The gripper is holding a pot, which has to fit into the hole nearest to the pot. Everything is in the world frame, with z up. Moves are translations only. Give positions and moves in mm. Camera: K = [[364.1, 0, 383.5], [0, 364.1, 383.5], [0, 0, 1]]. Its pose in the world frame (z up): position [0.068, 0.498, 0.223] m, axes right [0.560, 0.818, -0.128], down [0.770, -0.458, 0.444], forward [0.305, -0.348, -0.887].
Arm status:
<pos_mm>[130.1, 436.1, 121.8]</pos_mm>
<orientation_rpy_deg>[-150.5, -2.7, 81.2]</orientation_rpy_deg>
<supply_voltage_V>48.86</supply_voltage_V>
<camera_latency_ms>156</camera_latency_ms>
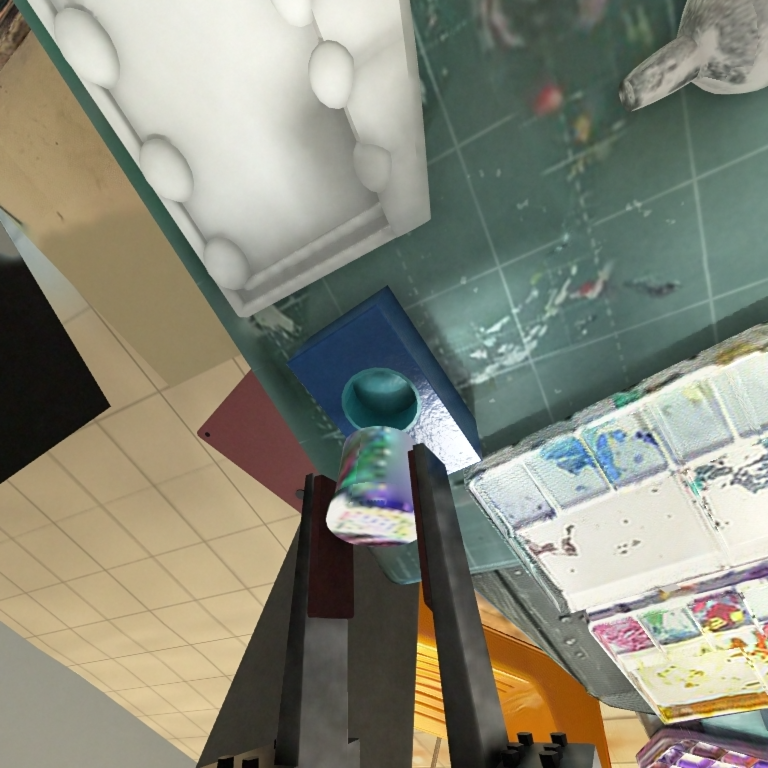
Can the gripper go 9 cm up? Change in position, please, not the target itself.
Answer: [0.0, 0.0, 90.0]
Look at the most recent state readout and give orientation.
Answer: [-150.5, -2.7, 81.2]
